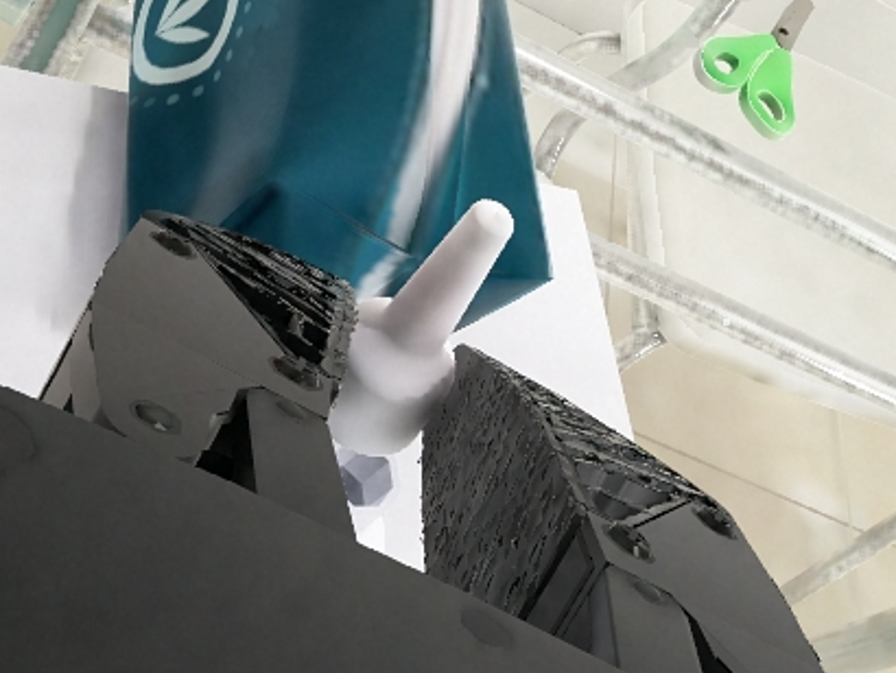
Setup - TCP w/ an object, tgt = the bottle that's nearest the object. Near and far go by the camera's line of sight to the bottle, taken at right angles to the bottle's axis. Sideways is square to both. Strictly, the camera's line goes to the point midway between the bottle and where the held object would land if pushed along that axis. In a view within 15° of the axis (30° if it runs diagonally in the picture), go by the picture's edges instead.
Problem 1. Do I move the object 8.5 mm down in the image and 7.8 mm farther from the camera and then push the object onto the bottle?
No. Tilt the object's rear end 8° down in the image and 9° closer to the camera, pivoting on its leading end. Then make that move, and push it straight on.
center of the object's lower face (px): (359, 403)
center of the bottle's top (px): (362, 473)
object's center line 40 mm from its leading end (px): (488, 224)
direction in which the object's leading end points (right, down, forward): [-0.44, 0.71, 0.54]
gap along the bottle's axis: 23.6 mm
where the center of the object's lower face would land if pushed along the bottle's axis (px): (298, 460)
